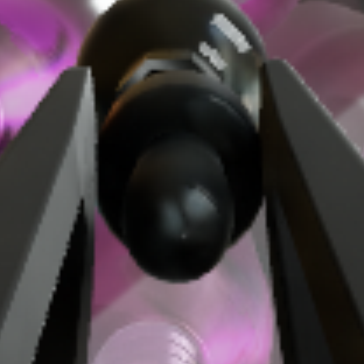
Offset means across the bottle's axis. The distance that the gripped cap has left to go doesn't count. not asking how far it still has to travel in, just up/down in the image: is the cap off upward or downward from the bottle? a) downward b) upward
a

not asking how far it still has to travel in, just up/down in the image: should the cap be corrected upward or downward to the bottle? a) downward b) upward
b

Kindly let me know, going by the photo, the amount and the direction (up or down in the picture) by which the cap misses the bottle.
Down, 3.2 mm

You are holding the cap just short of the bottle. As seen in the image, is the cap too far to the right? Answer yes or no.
Yes

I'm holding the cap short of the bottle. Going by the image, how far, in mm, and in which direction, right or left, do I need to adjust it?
1.5 mm, left
